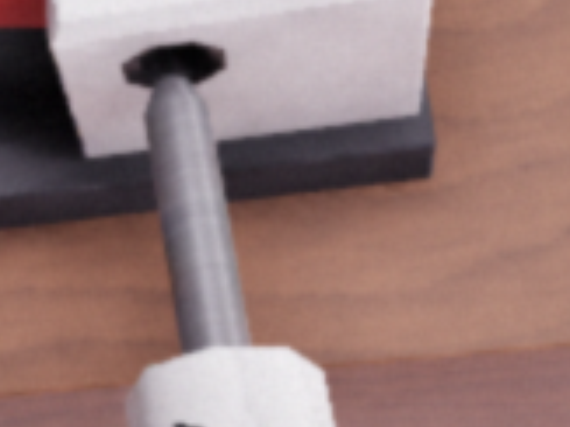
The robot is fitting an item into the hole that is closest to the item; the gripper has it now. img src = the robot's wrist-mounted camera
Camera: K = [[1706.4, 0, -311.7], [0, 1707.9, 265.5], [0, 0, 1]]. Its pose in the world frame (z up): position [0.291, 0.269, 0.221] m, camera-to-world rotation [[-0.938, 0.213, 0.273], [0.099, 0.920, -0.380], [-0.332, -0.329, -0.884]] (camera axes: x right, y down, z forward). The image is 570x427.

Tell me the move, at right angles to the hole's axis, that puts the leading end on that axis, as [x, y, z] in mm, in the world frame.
[-0.4, 0.0, 0.2]

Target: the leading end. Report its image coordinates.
[170, 82]

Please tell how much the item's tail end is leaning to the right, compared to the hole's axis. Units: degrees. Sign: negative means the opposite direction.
3

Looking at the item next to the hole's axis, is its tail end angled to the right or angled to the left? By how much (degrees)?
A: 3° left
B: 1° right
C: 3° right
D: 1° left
C

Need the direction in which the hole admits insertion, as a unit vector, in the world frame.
[-0.11, -0.99, 0.00]

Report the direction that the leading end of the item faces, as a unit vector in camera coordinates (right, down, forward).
[-0.01, -0.89, 0.46]

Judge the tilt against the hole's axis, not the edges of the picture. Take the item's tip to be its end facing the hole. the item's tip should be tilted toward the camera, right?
yes

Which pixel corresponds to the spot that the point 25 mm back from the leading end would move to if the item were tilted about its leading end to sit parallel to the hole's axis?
[202, 381]

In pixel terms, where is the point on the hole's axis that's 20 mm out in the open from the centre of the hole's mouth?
[198, 300]

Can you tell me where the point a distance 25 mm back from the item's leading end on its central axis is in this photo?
[219, 367]

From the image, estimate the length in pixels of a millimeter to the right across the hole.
13.0

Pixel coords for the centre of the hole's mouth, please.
[173, 65]

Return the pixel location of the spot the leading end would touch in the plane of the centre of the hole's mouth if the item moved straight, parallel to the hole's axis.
[169, 67]

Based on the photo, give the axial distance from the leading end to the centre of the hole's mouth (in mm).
1.3 mm

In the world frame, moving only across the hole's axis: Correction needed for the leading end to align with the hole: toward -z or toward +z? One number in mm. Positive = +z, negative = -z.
0.2

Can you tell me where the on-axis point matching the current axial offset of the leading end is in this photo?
[175, 80]
